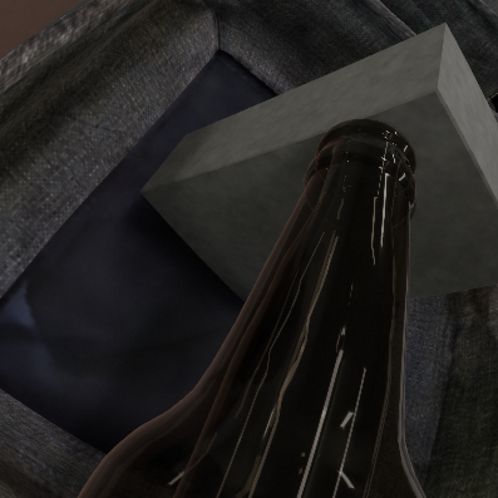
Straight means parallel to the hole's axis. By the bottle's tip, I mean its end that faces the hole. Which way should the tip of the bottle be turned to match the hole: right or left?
Right
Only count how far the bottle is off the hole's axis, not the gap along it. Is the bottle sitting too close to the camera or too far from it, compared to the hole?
Too close
